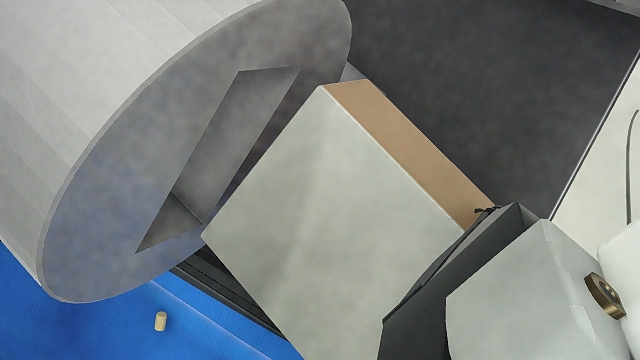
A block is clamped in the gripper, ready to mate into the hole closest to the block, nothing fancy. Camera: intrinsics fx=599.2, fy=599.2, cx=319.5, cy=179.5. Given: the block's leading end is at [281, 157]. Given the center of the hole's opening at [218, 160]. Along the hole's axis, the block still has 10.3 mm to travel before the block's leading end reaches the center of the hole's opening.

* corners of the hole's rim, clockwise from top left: [238, 71], [303, 65], [203, 224], [134, 254]
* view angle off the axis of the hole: 68.7°
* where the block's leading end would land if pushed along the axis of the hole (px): [256, 134]
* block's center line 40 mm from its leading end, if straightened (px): [385, 254]

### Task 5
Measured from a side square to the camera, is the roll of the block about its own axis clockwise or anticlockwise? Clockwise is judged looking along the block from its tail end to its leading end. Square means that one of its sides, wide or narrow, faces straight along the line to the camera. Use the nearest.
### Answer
anticlockwise

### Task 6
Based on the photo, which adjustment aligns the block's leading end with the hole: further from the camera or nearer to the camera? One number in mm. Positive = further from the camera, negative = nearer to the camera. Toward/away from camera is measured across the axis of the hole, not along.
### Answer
-7.7

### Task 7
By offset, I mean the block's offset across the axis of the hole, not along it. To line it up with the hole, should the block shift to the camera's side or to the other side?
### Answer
the camera's side

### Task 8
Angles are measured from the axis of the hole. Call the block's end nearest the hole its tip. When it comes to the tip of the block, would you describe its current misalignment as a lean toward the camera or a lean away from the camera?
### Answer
Toward

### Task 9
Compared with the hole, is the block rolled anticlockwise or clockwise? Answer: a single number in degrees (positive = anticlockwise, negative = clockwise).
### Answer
0.5

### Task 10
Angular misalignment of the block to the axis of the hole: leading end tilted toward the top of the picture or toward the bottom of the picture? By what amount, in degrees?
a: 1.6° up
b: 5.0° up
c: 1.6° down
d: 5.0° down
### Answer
b

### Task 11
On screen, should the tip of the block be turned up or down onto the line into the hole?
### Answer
down
